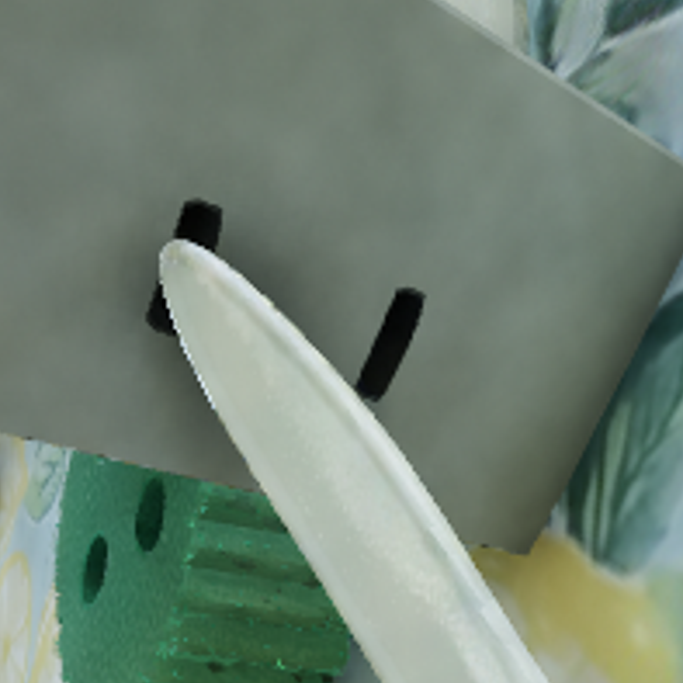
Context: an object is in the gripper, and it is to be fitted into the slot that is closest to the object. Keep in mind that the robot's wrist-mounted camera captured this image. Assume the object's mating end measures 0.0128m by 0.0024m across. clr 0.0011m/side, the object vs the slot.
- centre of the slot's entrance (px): [185, 269]
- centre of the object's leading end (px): [167, 248]
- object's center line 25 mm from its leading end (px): [271, 395]
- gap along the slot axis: 4.4 mm
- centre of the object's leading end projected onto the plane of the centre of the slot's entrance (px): [158, 235]
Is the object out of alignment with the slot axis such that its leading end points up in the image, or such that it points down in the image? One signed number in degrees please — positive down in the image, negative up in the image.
-17
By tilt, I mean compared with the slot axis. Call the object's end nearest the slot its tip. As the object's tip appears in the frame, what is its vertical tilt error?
Tip tilted up
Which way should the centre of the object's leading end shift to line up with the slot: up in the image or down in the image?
down
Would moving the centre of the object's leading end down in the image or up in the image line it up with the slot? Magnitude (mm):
4.4 mm down
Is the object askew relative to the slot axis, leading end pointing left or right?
left
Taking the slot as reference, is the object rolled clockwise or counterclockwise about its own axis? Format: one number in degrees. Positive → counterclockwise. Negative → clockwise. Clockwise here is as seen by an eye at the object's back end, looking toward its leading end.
-8
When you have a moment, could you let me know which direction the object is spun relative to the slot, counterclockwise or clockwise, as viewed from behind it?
Clockwise
